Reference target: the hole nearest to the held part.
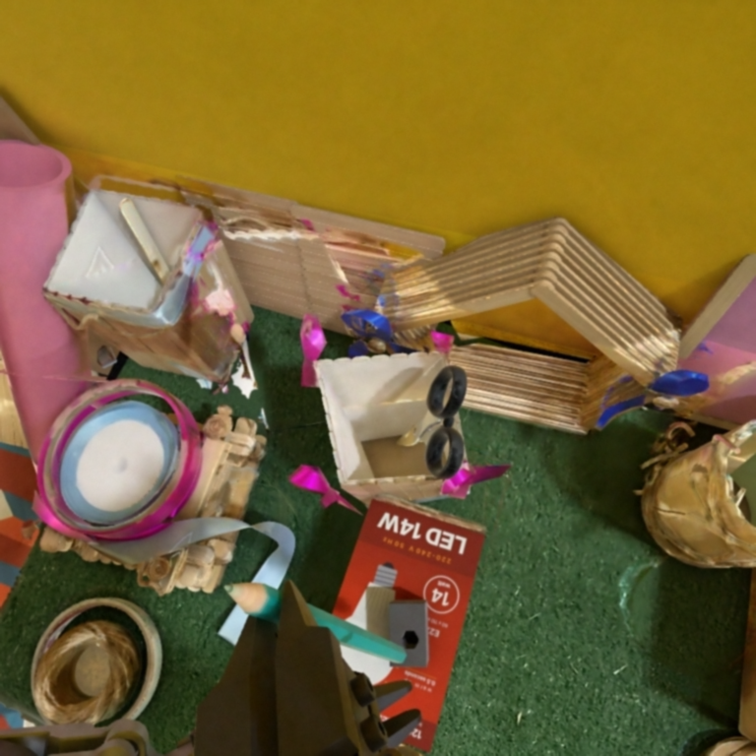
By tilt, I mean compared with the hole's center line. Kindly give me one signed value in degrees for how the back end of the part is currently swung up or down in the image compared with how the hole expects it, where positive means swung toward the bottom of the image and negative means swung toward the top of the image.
-12°
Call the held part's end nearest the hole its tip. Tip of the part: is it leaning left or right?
Right.
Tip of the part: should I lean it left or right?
Left.
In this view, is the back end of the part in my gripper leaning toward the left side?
Yes
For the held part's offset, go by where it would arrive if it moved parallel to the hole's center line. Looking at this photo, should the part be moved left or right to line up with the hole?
It should be moved right.
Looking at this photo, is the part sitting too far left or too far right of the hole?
It's sitting too far left.
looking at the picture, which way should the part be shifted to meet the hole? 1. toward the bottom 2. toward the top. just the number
2
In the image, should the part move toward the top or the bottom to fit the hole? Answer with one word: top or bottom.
top
